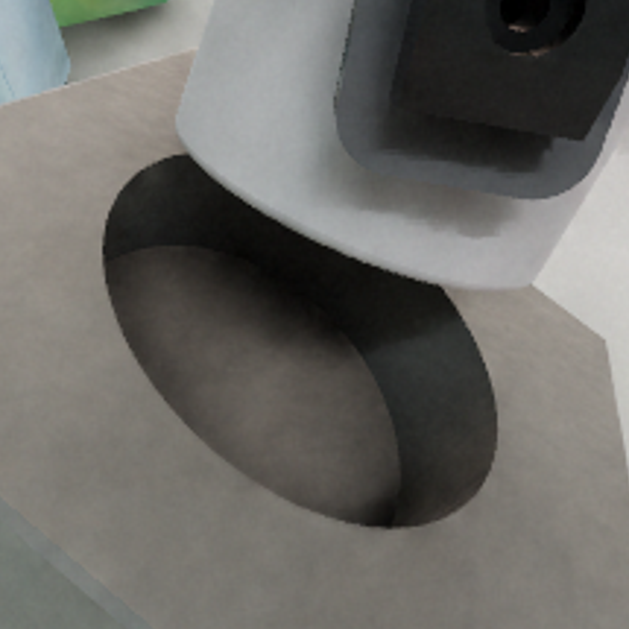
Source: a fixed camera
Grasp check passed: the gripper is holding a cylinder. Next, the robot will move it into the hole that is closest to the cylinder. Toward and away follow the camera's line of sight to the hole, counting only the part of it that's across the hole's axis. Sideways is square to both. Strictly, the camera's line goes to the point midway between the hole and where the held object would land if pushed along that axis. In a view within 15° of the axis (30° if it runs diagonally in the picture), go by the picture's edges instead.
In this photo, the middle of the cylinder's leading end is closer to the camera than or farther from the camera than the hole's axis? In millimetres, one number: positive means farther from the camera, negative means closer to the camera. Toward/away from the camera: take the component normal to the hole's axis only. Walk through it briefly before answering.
Leading end at (353, 188), hole at (318, 298)
Gap along the axis ≈ 9.9 mm
Pushed straight in, it lands at (317, 234)
Its miss has a component of 48.7 px farther from the camera
Scale that way ≈ 3.79 px/mm
Offset = 48.7 / 3.79 = 12.8 mm
So: +12.8
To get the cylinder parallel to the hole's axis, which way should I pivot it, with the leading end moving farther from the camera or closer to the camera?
Farther
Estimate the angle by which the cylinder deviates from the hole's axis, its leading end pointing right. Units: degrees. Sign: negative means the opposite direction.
+13
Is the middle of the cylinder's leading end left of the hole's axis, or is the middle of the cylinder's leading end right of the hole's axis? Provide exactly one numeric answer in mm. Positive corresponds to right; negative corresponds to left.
-5.9
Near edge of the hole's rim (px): (209, 447)
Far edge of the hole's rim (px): (375, 219)
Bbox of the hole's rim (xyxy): [103, 152, 496, 527]
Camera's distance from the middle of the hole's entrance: 8.2 cm
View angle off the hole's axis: 55°
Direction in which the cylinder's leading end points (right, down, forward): [-0.36, 0.87, 0.35]
